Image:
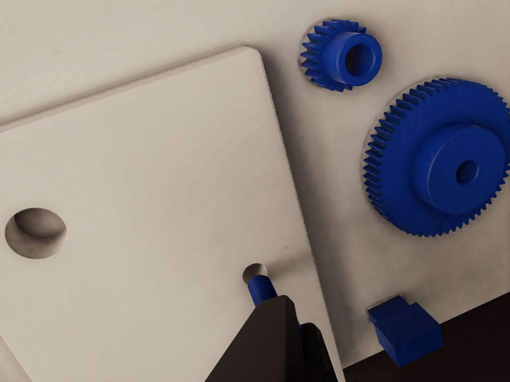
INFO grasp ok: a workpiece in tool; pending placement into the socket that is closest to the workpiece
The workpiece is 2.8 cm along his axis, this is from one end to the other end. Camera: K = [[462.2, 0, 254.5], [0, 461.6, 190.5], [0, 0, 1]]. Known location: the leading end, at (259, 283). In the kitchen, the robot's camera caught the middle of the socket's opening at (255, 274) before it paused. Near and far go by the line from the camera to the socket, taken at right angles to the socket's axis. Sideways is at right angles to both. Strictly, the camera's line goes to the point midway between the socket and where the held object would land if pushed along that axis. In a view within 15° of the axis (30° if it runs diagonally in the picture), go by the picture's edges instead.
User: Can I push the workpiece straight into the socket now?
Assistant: Not yet. Swing the workpiece's rear end 3.3 deg right and 2.1 deg closer to the camera, pivoting on its leading end. Then slide it straight in.

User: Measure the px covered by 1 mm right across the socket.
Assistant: 2.8

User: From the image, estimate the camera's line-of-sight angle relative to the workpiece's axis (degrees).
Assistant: 38.8

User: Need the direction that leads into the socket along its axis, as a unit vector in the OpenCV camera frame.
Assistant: [-0.28, -0.35, 0.89]

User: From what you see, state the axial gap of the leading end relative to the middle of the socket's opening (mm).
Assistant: 5

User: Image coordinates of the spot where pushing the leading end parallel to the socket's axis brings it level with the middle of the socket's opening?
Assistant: (254, 276)

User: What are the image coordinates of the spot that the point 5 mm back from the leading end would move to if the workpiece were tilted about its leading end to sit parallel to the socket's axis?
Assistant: (263, 291)
